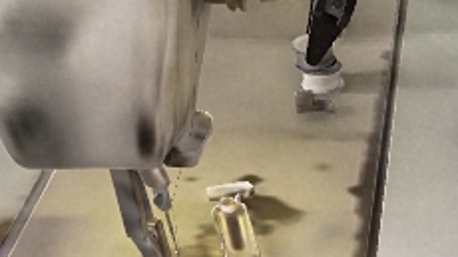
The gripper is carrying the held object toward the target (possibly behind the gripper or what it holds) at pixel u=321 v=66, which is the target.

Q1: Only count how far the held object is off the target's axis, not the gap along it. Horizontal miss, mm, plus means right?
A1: -3.3 mm
